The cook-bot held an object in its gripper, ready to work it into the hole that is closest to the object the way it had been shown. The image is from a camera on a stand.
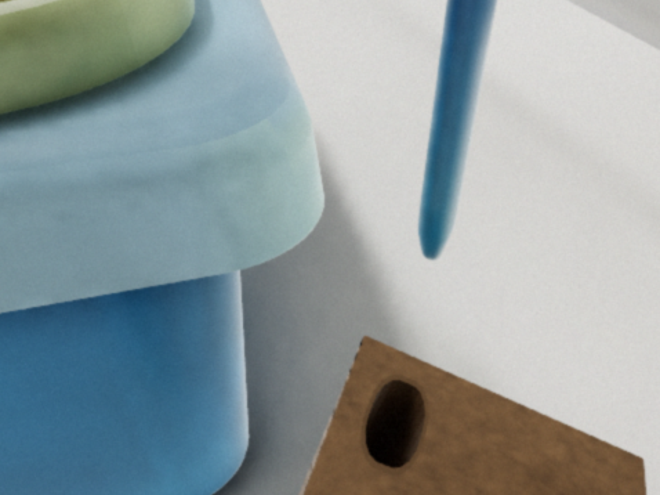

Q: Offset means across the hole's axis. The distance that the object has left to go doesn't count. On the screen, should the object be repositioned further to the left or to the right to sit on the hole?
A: It should be repositioned further to the right.
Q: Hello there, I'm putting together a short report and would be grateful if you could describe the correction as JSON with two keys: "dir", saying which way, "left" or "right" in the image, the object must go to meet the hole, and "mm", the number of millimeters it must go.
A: {"dir": "right", "mm": 5.1}
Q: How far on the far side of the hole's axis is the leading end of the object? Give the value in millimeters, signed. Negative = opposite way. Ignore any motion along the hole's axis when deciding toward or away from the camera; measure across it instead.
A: 5.0
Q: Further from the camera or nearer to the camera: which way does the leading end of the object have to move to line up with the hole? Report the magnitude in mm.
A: Nearer, 5.0 mm
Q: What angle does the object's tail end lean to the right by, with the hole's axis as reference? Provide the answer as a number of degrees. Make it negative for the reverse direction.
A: -13
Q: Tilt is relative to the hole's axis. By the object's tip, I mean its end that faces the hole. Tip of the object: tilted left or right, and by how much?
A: Right by 13°
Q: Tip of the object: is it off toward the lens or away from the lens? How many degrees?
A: Away from the lens, 8°
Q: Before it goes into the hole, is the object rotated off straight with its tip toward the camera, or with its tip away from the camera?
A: It's rotated with its tip away from the camera.
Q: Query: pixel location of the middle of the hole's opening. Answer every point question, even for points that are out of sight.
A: (396, 421)
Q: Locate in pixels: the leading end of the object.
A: (432, 251)
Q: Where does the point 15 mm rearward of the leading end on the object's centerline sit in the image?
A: (455, 106)
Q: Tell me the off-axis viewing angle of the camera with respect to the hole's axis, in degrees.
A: 47°
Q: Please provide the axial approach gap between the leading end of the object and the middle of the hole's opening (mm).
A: 20.6 mm
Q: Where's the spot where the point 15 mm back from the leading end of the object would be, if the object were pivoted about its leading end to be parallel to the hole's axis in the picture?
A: (495, 113)
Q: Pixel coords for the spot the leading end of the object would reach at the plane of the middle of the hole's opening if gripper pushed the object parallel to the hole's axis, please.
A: (373, 381)
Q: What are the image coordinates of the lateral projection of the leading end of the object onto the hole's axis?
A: (463, 296)
